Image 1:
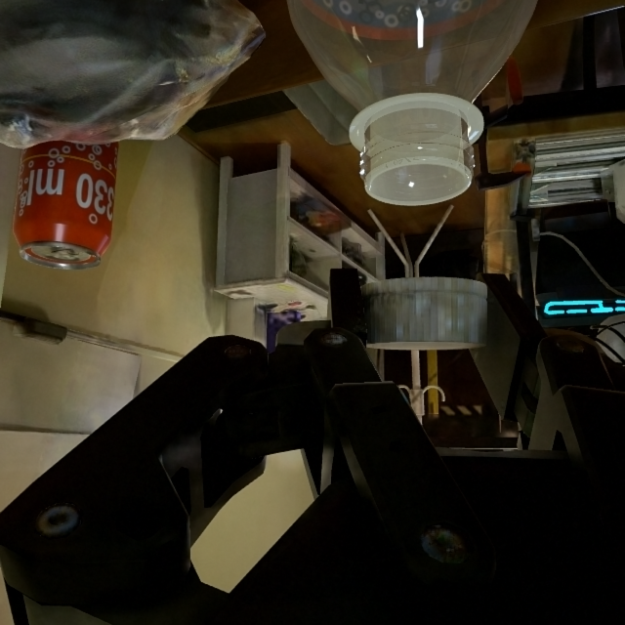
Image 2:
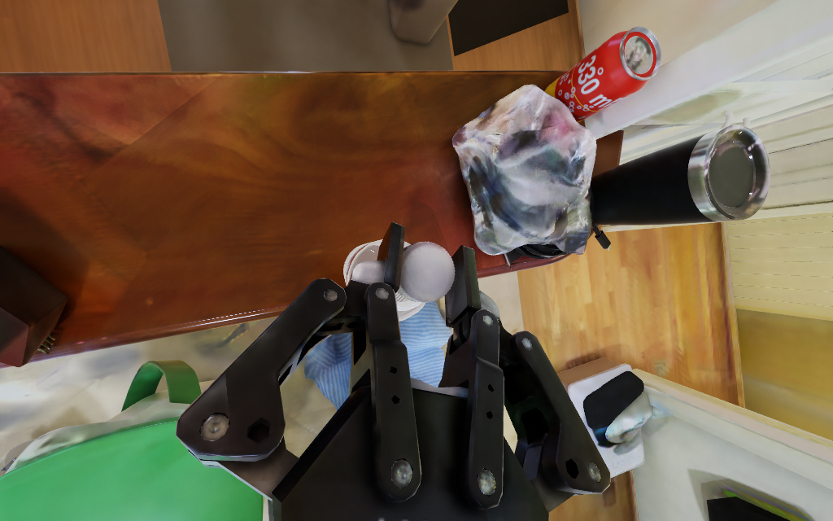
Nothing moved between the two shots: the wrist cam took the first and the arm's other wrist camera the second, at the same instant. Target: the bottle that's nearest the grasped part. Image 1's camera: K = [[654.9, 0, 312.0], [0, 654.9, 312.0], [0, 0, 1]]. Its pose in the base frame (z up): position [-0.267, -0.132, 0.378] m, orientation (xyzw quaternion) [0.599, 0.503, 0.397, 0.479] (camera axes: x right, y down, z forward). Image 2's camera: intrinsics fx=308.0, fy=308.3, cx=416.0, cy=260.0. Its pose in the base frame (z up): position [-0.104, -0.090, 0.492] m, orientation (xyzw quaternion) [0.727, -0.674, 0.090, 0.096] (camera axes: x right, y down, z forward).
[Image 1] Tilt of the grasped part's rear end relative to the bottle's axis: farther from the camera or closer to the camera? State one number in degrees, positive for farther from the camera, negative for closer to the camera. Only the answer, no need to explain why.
6
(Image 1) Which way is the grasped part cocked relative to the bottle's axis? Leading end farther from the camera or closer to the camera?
Closer
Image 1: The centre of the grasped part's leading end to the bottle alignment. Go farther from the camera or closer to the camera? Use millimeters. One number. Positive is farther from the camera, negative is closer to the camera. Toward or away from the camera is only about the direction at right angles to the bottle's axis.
-10.6
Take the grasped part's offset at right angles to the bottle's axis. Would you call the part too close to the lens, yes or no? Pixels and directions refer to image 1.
No
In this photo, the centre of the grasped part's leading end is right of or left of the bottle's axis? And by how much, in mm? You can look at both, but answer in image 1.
0.5 mm right
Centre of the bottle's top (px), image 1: [417, 185]
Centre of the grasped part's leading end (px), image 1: [422, 287]
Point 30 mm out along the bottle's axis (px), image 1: [421, 308]
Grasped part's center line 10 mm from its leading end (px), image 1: [423, 327]
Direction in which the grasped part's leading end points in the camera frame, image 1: [0.01, -0.99, 0.12]
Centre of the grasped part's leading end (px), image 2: [418, 272]
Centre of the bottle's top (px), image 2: [407, 288]
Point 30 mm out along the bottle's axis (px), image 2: [421, 295]
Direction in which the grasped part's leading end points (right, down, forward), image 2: [-0.29, 0.08, 0.95]
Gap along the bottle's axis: 22.1 mm
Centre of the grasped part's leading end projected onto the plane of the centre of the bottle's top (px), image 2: [408, 270]
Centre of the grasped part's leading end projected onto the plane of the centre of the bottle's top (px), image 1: [420, 202]
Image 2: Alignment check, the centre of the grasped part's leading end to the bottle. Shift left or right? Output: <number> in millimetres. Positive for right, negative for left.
-0.5
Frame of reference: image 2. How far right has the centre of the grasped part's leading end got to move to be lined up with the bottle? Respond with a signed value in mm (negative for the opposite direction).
-0.5
